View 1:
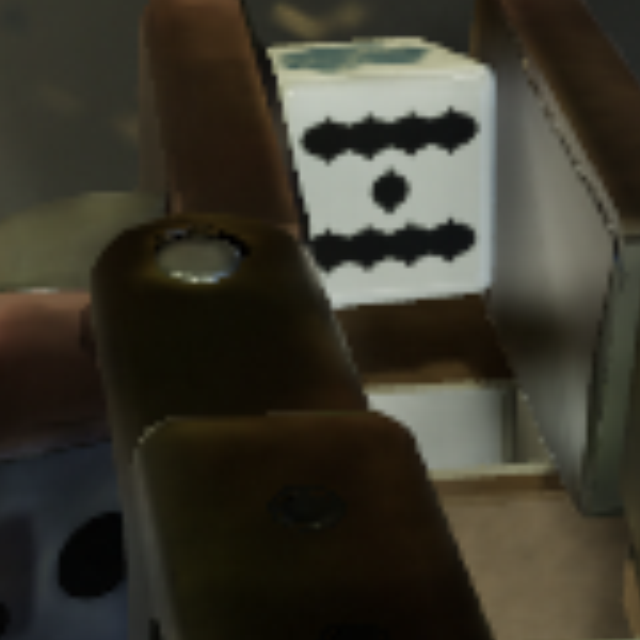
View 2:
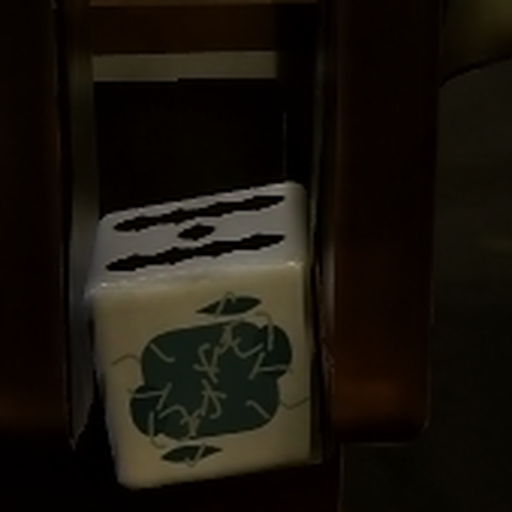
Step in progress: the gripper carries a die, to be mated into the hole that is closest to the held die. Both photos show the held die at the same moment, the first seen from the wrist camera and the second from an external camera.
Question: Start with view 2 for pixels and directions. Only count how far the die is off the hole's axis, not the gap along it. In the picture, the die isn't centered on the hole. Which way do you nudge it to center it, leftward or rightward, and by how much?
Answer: Leftward, 4.1 mm

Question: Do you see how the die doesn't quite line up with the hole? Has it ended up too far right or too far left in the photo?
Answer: It's ended up too far right.

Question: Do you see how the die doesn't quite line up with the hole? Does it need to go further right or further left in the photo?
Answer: It needs to go further left.

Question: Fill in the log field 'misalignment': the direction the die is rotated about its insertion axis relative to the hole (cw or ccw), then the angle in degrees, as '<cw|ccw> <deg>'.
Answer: ccw 9

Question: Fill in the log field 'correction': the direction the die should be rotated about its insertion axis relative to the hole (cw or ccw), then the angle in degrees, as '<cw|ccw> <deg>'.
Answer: cw 9

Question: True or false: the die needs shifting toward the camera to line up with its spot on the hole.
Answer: True

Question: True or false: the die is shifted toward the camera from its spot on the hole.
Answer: False

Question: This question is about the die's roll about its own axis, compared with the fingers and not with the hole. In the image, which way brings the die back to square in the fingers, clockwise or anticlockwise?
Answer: clockwise

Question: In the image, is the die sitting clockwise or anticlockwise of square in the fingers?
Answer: anticlockwise

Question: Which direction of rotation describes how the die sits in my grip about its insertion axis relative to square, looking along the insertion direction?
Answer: Counterclockwise
